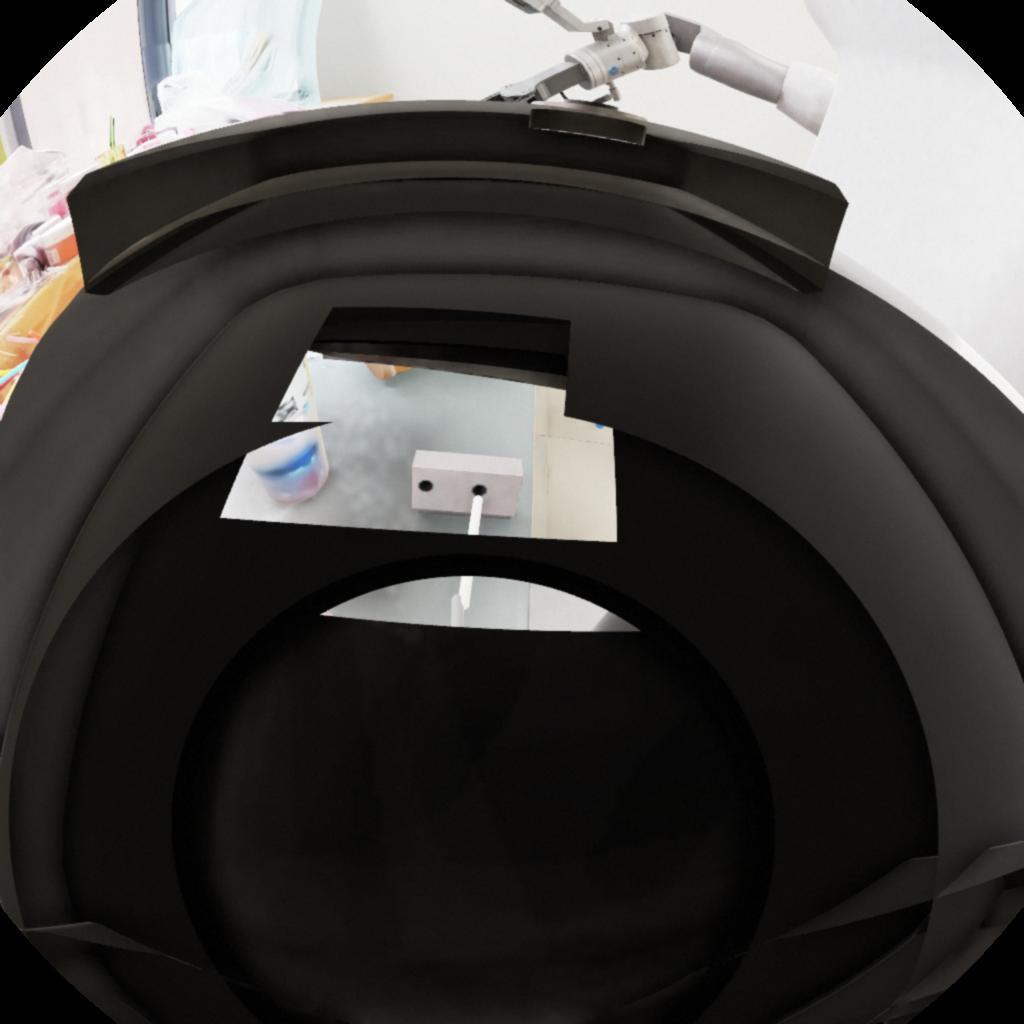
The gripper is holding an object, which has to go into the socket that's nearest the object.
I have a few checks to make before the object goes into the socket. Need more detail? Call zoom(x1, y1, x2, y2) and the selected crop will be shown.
zoom(430, 440, 530, 540)
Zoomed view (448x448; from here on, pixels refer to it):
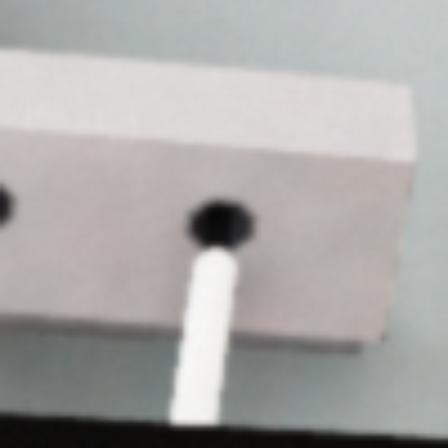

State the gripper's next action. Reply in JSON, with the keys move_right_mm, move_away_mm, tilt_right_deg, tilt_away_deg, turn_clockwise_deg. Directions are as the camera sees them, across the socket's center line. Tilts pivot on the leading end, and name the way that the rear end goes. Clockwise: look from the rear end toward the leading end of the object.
{"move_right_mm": 0.6, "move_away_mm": 0.0, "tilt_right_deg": 0, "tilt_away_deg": -1, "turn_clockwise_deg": 0}
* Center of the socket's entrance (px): (221, 225)
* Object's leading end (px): (215, 257)
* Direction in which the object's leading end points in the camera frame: [-0.03, -0.64, 0.77]
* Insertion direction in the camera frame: [-0.04, -0.63, 0.78]
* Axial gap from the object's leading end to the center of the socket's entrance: 7.9 mm
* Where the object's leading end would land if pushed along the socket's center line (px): (217, 225)
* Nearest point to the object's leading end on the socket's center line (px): (219, 257)
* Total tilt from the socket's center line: 0.7 degrees
